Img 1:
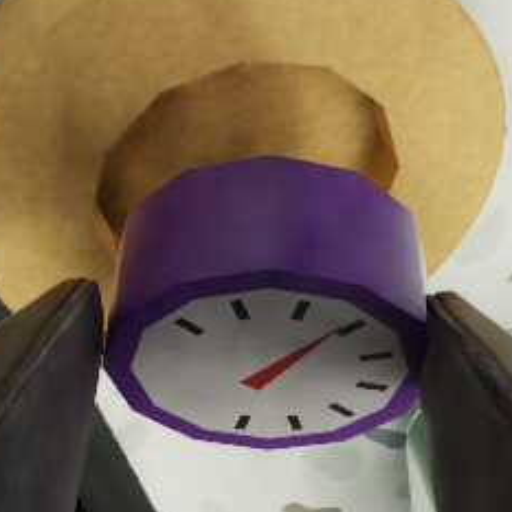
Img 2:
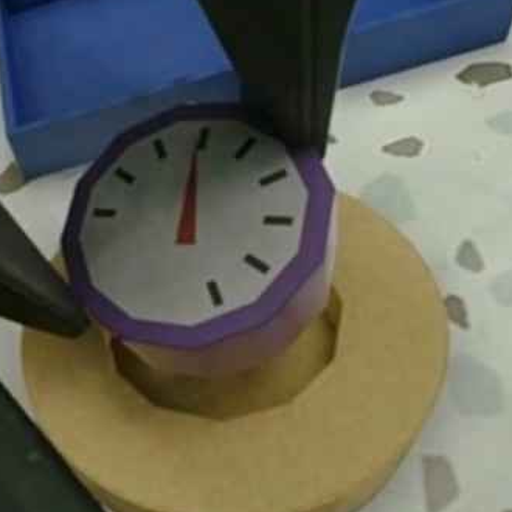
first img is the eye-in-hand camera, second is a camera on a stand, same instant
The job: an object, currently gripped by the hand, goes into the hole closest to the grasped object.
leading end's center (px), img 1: [270, 258]
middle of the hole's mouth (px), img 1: [249, 192]
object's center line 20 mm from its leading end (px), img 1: [269, 370]
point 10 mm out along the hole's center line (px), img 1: [263, 231]
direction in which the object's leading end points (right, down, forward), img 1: [0.02, -0.72, 0.69]
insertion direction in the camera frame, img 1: [-0.23, -0.60, 0.76]
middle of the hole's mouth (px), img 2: [216, 311]
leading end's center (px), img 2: [208, 264]
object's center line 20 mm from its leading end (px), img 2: [185, 216]
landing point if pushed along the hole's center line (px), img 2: [213, 312]
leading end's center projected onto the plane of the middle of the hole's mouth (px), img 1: [245, 191]

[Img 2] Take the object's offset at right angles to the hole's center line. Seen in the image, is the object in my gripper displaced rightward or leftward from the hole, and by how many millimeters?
Leftward, 0.7 mm

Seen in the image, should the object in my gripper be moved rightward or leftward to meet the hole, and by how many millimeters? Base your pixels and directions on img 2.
Rightward, 0.7 mm

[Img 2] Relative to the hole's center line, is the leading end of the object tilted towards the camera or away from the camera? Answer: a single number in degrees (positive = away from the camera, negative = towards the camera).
14

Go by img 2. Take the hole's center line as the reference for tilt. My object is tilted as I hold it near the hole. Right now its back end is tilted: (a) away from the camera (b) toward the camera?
b

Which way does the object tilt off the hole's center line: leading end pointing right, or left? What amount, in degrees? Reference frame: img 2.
right, 9°

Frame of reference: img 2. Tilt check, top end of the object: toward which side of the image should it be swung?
Right

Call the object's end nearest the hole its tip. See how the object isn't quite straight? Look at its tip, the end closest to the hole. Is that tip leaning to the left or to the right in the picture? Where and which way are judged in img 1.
Right
